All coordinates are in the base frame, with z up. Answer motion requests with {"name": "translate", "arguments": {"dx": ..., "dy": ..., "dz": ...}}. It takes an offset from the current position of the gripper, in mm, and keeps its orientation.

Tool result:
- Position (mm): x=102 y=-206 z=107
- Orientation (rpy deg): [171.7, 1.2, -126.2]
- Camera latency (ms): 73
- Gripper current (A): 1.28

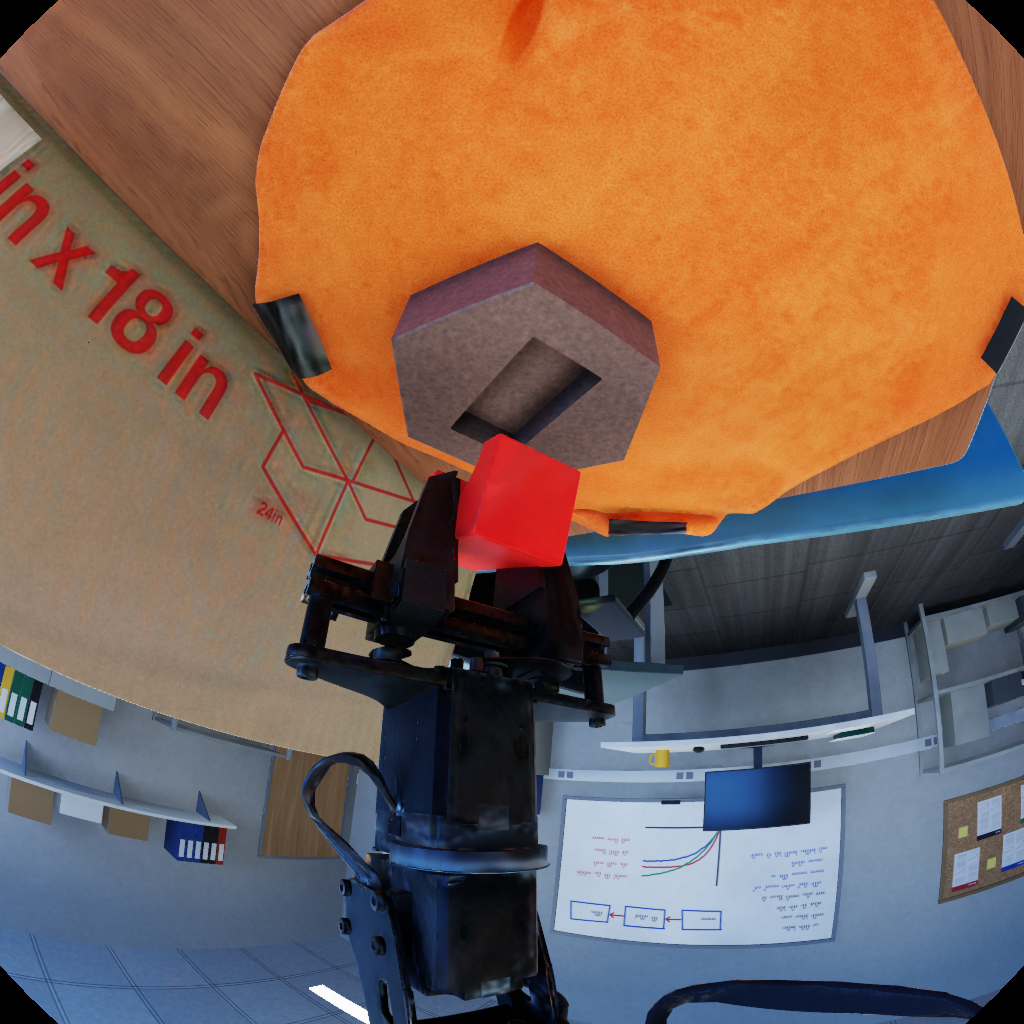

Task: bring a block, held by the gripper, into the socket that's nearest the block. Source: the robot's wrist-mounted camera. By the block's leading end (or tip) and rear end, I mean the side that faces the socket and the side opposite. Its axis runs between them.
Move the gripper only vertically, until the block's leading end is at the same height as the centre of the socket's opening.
{"name": "translate", "arguments": {"dx": 0, "dy": 0, "dz": -31}}
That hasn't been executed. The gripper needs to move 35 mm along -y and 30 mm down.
{"name": "translate", "arguments": {"dx": 0, "dy": -35, "dz": -30}}
